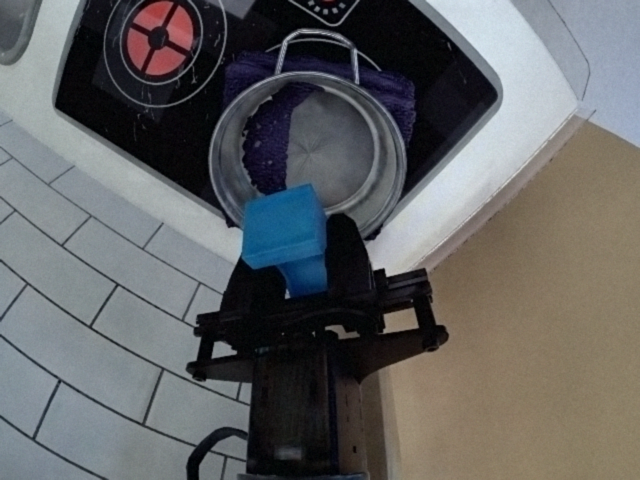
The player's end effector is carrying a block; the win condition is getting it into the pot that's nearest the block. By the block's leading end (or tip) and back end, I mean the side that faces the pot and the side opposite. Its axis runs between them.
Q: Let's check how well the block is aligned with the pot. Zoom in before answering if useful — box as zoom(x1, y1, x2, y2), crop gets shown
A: zoom(110, 20, 480, 390)
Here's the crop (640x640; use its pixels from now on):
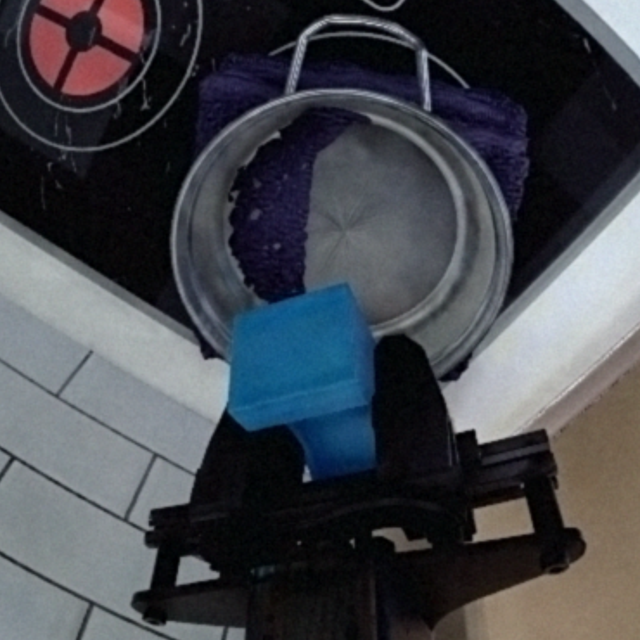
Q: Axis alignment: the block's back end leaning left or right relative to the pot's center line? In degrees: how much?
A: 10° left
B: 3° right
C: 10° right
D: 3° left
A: C
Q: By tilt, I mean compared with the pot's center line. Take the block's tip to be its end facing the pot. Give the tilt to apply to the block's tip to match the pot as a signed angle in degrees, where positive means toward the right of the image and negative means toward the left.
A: +10°
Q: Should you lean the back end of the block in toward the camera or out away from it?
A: toward
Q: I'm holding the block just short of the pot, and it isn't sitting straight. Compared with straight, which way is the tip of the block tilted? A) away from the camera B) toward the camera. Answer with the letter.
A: B
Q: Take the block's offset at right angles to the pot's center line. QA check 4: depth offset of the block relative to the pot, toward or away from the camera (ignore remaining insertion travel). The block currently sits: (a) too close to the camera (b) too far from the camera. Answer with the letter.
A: b
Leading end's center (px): (332, 368)
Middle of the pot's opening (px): (337, 266)
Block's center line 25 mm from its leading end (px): (338, 449)
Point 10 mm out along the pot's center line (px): (335, 281)
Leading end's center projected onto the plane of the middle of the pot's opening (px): (336, 340)
